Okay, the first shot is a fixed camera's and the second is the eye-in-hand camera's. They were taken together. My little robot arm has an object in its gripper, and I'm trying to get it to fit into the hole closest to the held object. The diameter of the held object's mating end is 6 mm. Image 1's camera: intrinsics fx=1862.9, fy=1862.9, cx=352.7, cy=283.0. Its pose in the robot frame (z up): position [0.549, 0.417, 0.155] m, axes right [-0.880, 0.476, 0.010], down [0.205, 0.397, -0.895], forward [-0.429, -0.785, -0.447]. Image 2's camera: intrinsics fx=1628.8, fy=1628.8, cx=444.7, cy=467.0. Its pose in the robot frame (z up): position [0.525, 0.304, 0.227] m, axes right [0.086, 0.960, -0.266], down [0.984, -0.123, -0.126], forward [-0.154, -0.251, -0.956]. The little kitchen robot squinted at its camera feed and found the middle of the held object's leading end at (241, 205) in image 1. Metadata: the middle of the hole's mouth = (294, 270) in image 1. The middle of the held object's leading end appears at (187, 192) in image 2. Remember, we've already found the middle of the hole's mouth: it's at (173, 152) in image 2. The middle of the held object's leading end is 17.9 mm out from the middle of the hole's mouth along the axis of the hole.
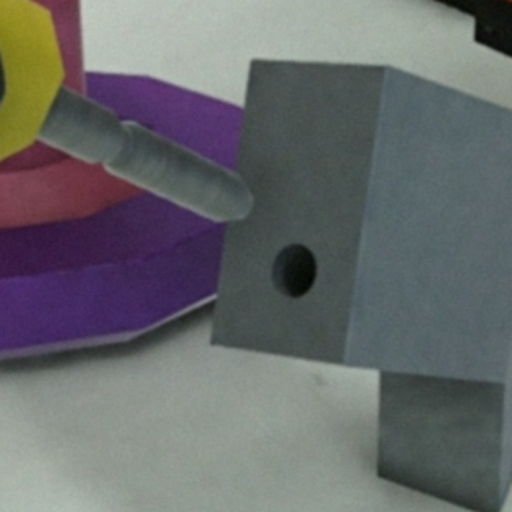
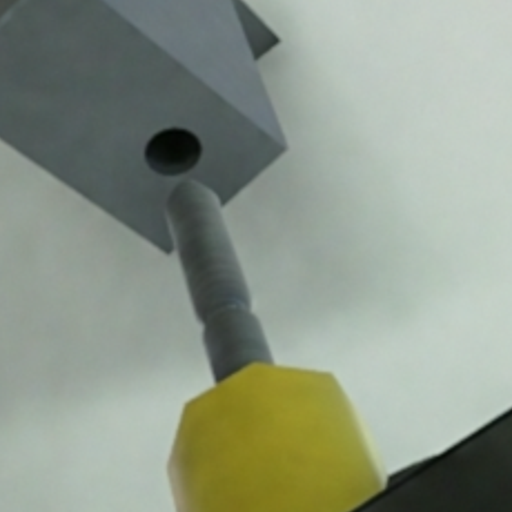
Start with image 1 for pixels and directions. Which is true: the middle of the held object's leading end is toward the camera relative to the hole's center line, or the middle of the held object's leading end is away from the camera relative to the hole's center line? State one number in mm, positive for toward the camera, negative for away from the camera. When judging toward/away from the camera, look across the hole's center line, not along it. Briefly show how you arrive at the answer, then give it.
Image 1: leading end at (241, 205), hole at (294, 270)
Image 2: leading end at (187, 192), hole at (173, 152)
Let g be the gap along the axis, d the offset away from image 1's camera, and s the offset downward in image 1
s ≈ -6.6 mm
In image 1 it looks 7.4 mm out along the axis: 0.58 g + 0.81 d + 0.02 s = 7.4
In image 2 it looks 0.1 mm across the axis (right is positive): -0.89 d + 0.46 s = 0.1
Solving: g = 17.9 mm, d = -3.5 mm
Answer: 3.5

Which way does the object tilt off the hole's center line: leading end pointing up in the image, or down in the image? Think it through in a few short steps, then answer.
Leading end at (241, 205)
30 mm back along its center line: (94, 133)
If it were straight, that would be at (70, 168)
The difference has a component of 38.3 px up in the image
At about 9.58 px/mm, that's 38.3 / 9.58 = 4.0 mm
Its back end leans asin(4.0 / 30) = 8° that way, so its leading end points down in the image
Answer: Down

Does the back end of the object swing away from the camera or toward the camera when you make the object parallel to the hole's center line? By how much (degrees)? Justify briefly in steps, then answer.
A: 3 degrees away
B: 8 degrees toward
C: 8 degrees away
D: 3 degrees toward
If it were straight, the object would be seen about 38° from end-on
It's seen about 35° from end-on
Its back end leans 38 - 35 = 3° toward the camera, so its leading end points away from the camera
Answer: A

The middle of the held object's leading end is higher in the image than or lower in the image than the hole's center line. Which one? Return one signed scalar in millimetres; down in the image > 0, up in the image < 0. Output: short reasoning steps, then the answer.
Leading end at (241, 205), hole at (294, 270)
Gap along the axis ≈ 17.9 mm
Pushed straight in, it lands at (326, 223)
Its miss has a component of 52.5 px up in the image
Scale that way ≈ 7.9 px/mm
Offset = 52.5 / 7.9 = 6.6 mm
Answer: -6.6

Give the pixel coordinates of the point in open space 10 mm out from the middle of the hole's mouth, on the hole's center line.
(247, 262)

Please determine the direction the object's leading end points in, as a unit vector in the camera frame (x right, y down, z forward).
[0.46, 0.21, 0.86]

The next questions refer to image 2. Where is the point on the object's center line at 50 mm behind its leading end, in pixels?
(272, 460)

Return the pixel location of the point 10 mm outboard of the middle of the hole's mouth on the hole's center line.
(188, 201)

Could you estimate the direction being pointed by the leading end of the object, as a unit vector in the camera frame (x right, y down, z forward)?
[-0.27, -0.60, 0.75]

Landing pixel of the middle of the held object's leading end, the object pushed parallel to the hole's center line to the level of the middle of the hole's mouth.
(158, 101)

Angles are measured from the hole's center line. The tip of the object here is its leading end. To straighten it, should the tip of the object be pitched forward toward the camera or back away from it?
The tip should be pitched forward toward the camera.

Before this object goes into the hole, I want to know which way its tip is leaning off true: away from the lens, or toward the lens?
Away from the lens
